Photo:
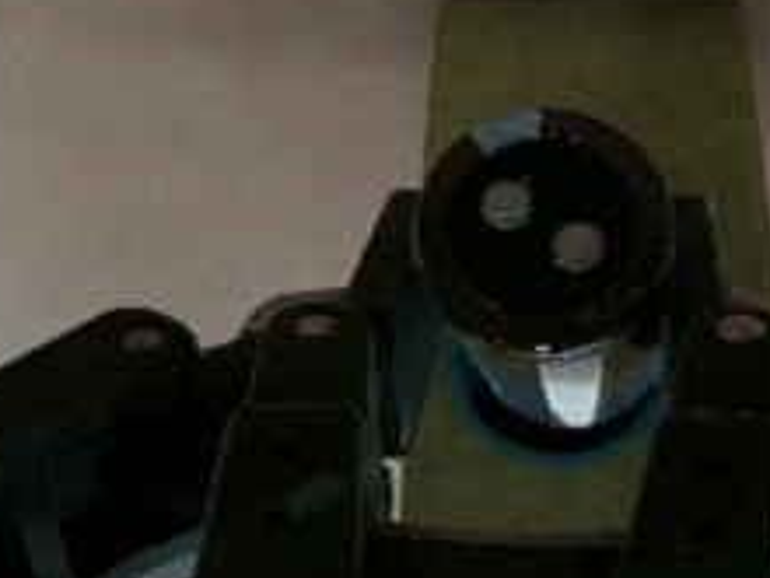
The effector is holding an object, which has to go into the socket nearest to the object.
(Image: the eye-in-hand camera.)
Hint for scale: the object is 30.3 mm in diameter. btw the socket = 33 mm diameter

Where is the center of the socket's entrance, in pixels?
(559, 361)
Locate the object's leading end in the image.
(569, 338)
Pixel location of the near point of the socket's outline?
(568, 454)
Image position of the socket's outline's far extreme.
(550, 273)
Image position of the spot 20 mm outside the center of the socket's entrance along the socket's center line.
(553, 311)
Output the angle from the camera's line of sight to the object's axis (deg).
13
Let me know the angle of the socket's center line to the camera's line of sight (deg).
22
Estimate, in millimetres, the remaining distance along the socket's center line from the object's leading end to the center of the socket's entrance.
3.1 mm
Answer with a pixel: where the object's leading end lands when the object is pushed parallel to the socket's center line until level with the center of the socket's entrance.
(570, 345)
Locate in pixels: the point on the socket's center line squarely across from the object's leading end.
(558, 354)
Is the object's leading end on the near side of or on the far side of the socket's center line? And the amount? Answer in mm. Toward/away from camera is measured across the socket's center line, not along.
2.6 mm to the far side
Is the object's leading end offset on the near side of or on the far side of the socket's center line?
Far side
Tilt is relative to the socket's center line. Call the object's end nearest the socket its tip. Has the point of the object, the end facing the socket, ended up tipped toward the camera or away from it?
Away from it
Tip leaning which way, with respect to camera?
Away from the camera.
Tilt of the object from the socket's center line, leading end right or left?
Right
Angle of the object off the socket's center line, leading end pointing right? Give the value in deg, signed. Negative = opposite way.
2
